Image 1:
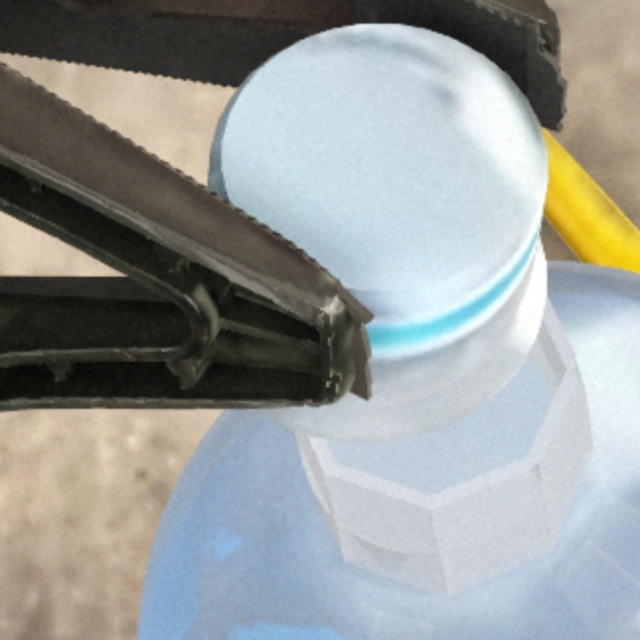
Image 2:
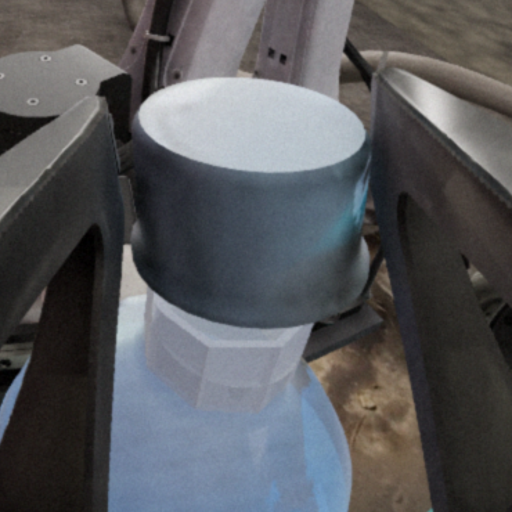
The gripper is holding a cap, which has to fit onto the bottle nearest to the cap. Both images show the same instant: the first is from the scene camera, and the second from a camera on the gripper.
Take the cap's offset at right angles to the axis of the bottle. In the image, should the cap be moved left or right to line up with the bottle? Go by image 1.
Right
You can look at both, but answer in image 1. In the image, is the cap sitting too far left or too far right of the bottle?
Left
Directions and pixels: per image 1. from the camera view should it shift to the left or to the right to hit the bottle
to the right
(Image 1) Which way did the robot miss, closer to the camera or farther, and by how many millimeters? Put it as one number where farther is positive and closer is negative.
+4 mm
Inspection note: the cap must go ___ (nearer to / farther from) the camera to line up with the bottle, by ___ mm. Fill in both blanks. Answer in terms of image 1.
Nearer to, 4 mm
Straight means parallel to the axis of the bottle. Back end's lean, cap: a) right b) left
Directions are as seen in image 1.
a
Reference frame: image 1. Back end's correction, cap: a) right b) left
b
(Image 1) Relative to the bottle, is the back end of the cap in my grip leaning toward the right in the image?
Yes
